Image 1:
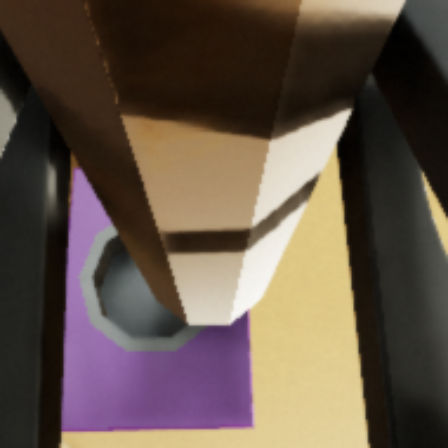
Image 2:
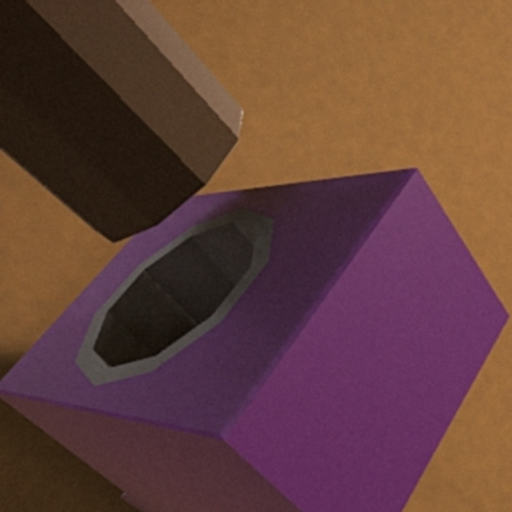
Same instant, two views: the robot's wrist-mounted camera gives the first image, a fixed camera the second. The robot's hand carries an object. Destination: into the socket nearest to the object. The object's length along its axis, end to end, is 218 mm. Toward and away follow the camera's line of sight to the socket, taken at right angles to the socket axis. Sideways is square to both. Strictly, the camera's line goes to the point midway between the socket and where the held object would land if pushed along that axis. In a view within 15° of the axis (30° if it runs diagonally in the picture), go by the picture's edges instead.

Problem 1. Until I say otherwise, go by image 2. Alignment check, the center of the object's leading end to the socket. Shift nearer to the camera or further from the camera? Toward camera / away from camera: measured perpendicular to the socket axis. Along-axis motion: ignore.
Nearer
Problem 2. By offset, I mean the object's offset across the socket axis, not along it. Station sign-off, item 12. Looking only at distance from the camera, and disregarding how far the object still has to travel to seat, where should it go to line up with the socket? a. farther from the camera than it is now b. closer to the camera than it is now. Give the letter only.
b
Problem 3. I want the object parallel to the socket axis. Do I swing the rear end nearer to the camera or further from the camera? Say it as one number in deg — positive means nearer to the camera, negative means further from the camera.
-1
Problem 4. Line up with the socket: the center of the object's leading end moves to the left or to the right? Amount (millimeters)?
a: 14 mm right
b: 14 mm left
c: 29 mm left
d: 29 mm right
b
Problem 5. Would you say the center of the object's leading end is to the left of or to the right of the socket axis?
Right
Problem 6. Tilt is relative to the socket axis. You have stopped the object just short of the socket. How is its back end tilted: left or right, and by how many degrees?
Left, 4°
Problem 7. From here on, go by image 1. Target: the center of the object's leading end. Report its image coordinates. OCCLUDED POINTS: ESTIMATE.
(208,263)
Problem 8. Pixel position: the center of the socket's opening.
(153,277)
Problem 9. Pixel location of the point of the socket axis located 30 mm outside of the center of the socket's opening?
(151,254)
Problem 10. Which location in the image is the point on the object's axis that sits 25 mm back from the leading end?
(207,241)
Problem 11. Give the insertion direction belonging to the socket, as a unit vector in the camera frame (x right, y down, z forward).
[-0.08, 0.42, 0.91]
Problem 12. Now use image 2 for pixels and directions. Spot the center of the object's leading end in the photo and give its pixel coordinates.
(171,172)
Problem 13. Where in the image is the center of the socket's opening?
(174,290)
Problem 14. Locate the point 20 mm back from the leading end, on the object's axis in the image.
(87,88)
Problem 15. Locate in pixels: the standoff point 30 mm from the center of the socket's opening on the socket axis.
(53,165)
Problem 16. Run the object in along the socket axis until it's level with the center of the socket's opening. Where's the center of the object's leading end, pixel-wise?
(221,231)
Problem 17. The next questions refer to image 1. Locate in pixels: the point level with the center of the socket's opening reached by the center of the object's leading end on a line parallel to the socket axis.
(204,274)
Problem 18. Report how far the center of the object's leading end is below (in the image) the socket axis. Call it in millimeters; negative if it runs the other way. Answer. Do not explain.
-1
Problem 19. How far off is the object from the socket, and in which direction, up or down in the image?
1 mm up
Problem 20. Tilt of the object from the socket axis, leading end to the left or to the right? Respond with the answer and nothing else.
Right
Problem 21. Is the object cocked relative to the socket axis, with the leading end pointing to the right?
Yes
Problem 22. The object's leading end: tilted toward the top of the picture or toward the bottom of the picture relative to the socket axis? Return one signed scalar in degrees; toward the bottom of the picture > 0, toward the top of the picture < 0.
0
